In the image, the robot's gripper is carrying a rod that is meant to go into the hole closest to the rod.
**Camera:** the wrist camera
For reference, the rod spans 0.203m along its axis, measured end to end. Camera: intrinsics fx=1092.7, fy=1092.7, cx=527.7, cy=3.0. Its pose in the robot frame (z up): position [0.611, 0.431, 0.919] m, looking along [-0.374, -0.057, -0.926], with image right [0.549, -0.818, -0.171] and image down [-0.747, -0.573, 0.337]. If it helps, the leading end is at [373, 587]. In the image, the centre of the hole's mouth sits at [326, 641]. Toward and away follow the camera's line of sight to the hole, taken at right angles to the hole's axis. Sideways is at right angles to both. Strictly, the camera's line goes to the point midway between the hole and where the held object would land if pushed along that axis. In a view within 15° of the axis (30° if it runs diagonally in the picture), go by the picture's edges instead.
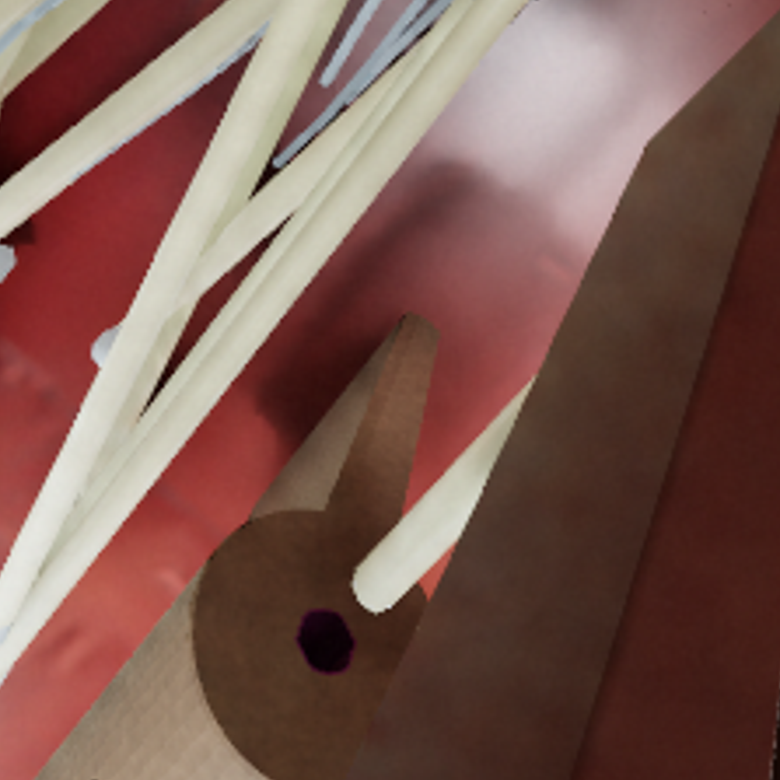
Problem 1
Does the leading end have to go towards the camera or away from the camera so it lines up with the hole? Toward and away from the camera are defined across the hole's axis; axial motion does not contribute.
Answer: towards
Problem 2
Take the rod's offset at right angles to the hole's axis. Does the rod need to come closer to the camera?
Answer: Yes.
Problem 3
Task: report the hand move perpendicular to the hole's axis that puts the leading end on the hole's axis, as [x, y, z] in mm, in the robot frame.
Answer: [0.0, 0.8, 2.7]
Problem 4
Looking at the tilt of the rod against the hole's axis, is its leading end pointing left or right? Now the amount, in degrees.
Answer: left, 1 deg
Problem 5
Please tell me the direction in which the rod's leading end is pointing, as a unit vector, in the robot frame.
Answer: [-1.00, 0.01, -0.01]
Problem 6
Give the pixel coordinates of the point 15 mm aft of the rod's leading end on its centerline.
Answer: [451, 505]
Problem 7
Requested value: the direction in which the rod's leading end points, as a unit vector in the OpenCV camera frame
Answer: [-0.56, 0.74, 0.38]
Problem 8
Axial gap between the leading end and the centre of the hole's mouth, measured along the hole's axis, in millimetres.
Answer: 6.8 mm
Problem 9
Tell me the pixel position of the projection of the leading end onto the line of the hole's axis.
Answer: [358, 605]
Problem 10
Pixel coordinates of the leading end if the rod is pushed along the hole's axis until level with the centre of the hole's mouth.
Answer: [341, 622]
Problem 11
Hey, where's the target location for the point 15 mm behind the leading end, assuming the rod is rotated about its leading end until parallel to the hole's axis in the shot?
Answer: [450, 503]
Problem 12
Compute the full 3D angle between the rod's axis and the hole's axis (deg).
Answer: 1 deg
